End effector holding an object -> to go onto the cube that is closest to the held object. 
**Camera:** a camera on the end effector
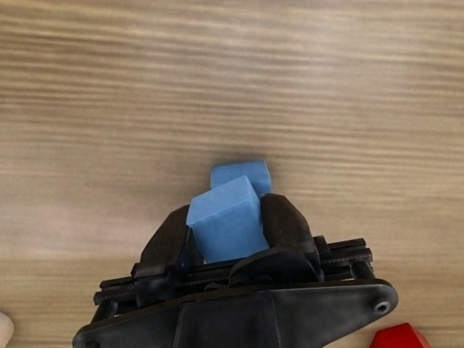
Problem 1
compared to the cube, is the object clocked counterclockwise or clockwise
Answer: counterclockwise

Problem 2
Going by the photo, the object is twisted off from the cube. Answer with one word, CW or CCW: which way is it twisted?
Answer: CCW

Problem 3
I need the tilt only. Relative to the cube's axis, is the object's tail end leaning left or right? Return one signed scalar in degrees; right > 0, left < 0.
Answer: -4

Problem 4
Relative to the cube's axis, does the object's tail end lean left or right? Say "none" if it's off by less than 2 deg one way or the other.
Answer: left

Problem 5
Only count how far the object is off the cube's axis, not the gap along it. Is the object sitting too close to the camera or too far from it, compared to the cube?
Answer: Too close

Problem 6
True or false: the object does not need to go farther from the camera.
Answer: False

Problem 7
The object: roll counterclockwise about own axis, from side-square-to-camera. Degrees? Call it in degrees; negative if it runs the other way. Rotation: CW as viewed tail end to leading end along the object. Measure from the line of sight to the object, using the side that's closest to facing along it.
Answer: +29

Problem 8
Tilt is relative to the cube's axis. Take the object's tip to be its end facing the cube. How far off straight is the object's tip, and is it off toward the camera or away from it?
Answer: 3°, away from the camera

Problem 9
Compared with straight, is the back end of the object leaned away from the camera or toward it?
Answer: Toward the camera

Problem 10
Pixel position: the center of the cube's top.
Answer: (243, 210)

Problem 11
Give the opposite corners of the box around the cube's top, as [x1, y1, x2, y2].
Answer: [210, 180, 274, 238]

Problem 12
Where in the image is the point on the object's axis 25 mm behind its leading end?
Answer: (230, 237)

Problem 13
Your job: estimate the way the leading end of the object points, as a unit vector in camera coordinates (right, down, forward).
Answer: [0.01, -0.36, 0.93]

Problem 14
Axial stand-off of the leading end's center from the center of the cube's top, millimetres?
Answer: 3.4 mm

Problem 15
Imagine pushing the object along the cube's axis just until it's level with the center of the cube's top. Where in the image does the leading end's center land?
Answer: (230, 207)

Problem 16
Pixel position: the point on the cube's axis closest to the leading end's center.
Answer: (244, 213)

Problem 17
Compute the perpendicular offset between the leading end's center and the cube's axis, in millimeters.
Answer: 6.5 mm
